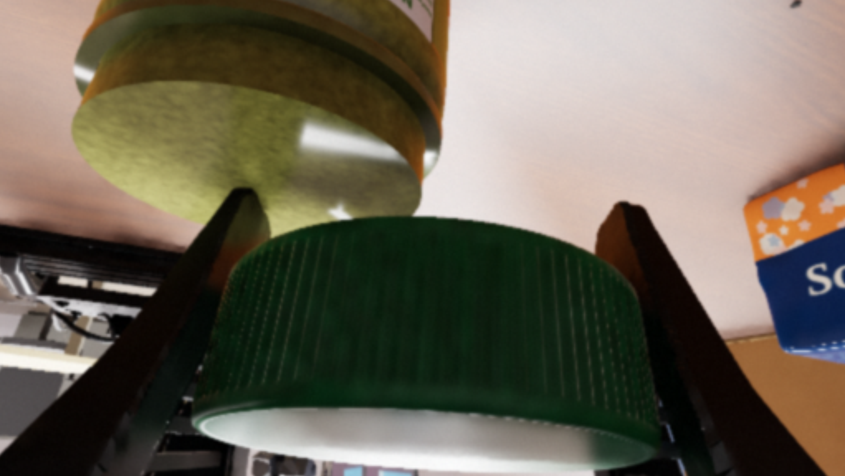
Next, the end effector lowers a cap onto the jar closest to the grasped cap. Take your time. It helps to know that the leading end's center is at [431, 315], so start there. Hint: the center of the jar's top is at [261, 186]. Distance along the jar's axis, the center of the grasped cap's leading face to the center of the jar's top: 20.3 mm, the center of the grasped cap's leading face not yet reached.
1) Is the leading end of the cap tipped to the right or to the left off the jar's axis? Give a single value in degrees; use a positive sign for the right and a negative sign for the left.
1
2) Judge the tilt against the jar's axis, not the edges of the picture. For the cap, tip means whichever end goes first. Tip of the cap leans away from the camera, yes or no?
Yes
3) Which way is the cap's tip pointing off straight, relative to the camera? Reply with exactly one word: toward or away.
away
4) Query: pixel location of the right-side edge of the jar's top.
[420, 209]
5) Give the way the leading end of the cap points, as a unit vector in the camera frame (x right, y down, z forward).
[0.05, -0.82, 0.58]
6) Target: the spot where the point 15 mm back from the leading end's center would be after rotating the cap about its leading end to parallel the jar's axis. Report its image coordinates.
[425, 413]
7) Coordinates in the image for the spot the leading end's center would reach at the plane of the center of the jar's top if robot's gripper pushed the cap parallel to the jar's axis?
[437, 207]
